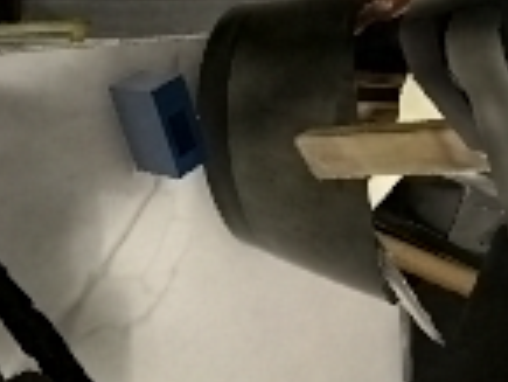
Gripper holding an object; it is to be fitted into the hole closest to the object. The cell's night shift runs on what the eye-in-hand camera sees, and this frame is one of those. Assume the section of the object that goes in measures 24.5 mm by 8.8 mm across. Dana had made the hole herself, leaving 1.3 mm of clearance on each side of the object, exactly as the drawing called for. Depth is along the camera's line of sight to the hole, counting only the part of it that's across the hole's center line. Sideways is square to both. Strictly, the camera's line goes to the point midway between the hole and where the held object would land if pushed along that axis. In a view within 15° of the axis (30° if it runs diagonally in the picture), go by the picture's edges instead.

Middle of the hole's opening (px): (182, 132)
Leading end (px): (310, 153)
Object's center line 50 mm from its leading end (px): (360, 150)
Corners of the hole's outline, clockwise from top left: (167, 117), (183, 107), (196, 147), (180, 157)
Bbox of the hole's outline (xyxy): [167, 107, 196, 157]
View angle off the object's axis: 26.2°
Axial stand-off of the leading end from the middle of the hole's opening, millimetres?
Hard to tell from this far: about 89 to 132 mm. A closer look would settle it.
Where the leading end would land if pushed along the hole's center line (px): (182, 132)
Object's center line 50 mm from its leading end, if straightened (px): (387, 166)
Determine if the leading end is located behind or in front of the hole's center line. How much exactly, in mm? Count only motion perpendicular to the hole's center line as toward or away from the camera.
Unclear from this view: somewhere between 8.0 mm in front and 3.0 mm behind. A closer look or another angle would help.
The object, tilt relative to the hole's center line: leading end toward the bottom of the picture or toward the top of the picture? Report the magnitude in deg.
Down, 5.7°
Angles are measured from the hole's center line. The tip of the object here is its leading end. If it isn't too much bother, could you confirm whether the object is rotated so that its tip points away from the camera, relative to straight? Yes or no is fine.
Yes
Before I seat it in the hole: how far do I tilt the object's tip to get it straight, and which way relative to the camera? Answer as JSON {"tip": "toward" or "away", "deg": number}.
{"tip": "toward", "deg": 21.5}
